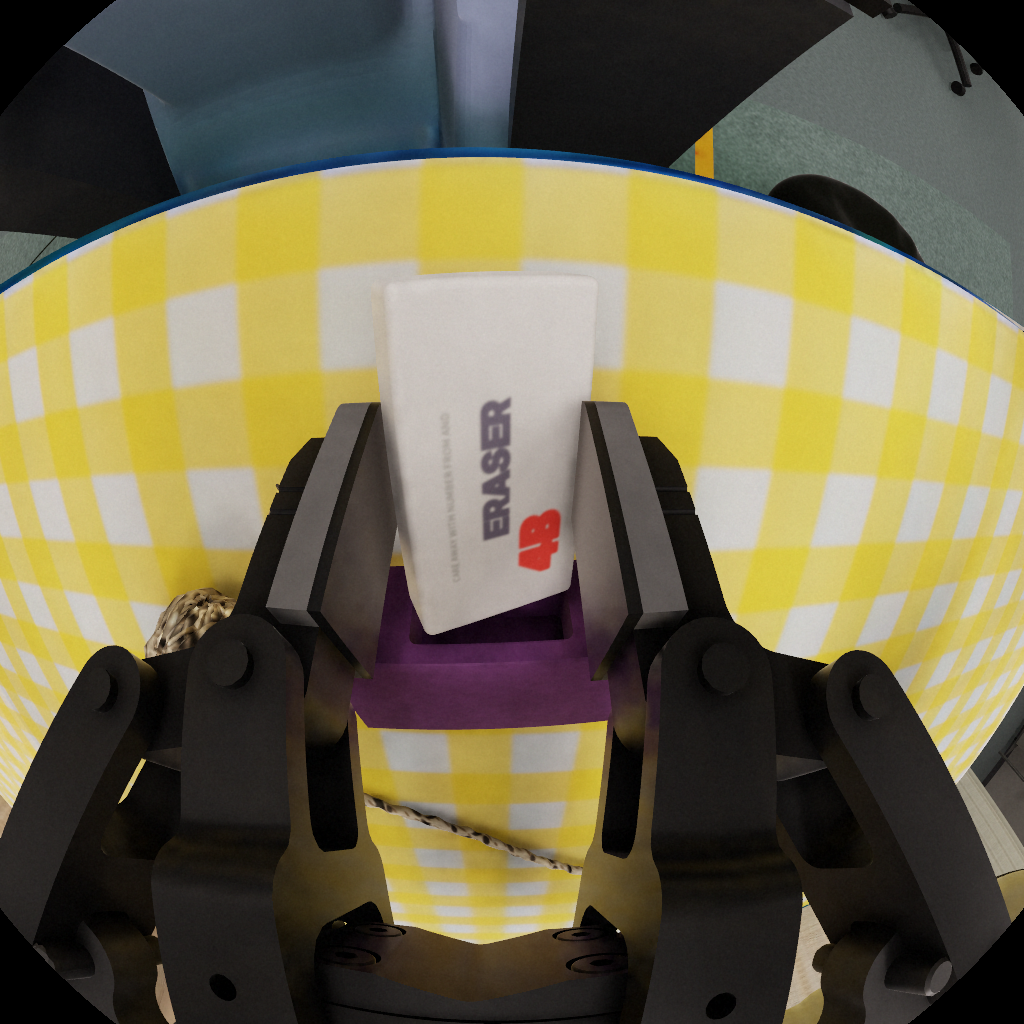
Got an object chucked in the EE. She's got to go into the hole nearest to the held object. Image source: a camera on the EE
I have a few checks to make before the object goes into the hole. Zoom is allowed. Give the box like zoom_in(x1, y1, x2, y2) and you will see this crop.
zoom_in(210, 70, 780, 640)
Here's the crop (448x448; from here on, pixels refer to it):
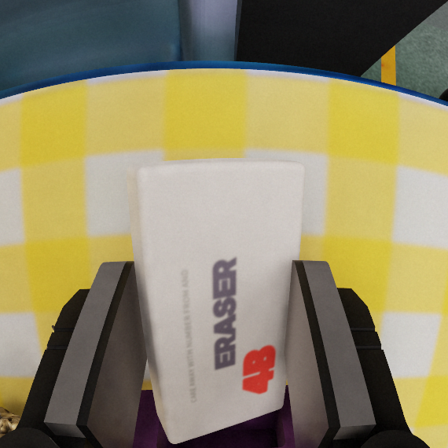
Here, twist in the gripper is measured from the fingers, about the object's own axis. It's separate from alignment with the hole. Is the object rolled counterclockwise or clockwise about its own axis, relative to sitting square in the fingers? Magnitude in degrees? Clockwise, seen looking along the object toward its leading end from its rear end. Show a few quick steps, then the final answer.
Across its leading end, its midline runs from (163, 430) to (272, 395)
Square in the fingers, that would run from (161, 411) to (280, 411)
So it's rolled about 25° counterclockwise
So: 25° counterclockwise
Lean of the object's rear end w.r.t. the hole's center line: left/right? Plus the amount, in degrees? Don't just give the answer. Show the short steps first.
Leading end at (220, 412)
50 mm back along its center line: (217, 209)
If it were straight, that would be at (210, 222)
The difference has a component of 8.1 px right
At about 5.82 px/mm, that's 8.1 / 5.82 = 1.4 mm
Its rear end leans asin(1.4 / 50) = 2° that way, so its leading end points left
So: 2° right
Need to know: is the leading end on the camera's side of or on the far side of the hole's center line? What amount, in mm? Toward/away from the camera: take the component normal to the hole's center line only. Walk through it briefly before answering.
Leading end at (220, 412), hole at (220, 426)
Gap along the axis ≈ 3.0 mm
Pushed straight in, it lands at (221, 419)
Its miss has a component of 7.3 px away from the camera
Scale that way ≈ 3.14 px/mm
Offset = 7.3 / 3.14 = 2.3 mm
So: 2.3 mm to the far side
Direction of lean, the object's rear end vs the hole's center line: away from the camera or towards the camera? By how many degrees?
9° away
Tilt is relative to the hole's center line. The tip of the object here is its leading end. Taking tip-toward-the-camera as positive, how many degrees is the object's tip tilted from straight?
9 degrees
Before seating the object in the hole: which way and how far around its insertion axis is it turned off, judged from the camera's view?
counterclockwise 23°
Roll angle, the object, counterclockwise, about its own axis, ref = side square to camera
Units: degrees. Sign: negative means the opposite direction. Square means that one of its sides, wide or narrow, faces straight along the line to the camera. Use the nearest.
23
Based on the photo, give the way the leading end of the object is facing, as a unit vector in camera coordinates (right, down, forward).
[-0.01, 0.83, 0.55]
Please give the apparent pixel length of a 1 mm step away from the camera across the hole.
3.2
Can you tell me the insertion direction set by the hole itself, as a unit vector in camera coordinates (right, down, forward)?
[0.00, 0.74, 0.68]
